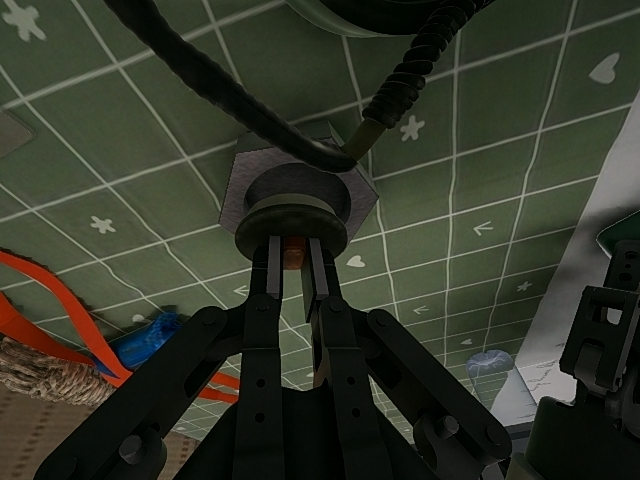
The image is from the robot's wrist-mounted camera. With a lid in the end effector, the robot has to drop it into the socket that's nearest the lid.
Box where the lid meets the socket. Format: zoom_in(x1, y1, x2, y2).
zoom_in(200, 90, 420, 310)
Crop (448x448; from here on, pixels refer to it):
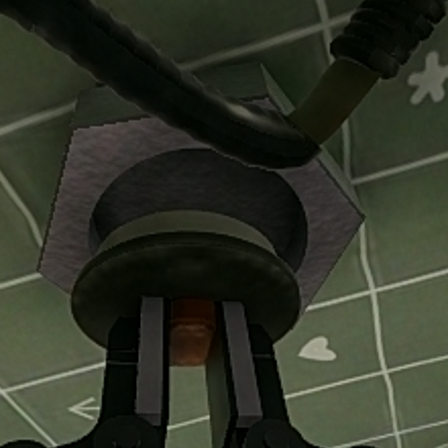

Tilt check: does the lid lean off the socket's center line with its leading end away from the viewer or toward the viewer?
toward

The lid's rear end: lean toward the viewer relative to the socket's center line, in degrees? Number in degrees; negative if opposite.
-13

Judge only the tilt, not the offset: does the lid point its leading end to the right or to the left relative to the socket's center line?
right

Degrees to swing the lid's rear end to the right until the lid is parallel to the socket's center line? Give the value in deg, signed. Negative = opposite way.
2

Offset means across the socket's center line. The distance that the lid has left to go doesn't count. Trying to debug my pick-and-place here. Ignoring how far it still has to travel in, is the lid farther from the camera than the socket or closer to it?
Farther

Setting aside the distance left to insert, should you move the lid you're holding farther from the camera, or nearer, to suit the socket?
Nearer

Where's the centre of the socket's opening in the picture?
[200, 246]

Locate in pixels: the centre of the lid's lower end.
[187, 270]

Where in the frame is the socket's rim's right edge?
[307, 241]

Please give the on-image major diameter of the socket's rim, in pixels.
221 px

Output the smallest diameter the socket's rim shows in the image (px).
174 px

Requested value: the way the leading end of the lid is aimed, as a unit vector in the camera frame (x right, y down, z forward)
[-0.06, -0.84, 0.55]

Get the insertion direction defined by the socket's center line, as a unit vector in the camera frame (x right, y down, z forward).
[-0.10, -0.69, 0.72]

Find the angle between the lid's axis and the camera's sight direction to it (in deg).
53 degrees

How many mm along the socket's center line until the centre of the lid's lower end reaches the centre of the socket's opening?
6.8 mm

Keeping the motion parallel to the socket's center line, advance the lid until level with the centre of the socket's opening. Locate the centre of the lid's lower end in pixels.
[187, 255]
